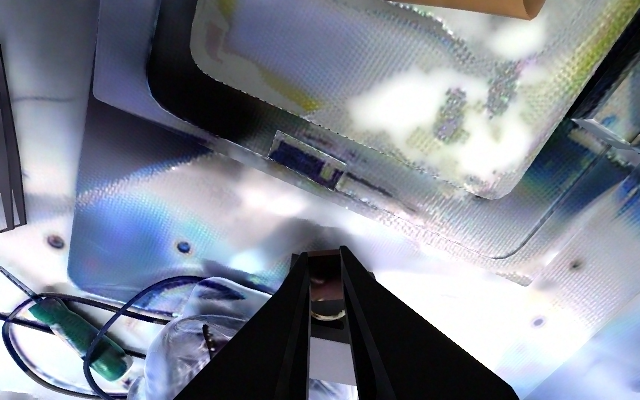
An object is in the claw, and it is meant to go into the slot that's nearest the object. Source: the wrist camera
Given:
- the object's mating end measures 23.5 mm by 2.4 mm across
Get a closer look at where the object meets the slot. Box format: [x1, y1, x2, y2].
[280, 230, 420, 370]
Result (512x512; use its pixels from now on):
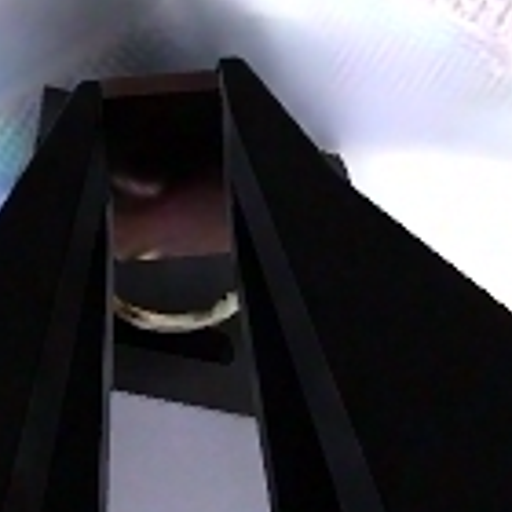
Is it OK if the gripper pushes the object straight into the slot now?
No. Tilt the object's back end 17 deg to the right and 15 deg further from the camera, pivoting on its leading end. Move the object 4 mm to the left. Then slide it straight in.
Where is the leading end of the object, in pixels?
(179, 329)
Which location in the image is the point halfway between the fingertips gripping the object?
(162, 107)
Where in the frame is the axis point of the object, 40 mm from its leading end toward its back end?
(163, 124)
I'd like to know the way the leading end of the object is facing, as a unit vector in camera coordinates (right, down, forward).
[0.07, 0.88, 0.47]
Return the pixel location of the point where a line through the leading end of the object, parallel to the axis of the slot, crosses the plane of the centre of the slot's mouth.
(173, 343)
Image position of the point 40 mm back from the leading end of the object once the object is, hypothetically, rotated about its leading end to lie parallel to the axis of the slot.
(269, 106)
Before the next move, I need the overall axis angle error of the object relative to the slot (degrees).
22 deg
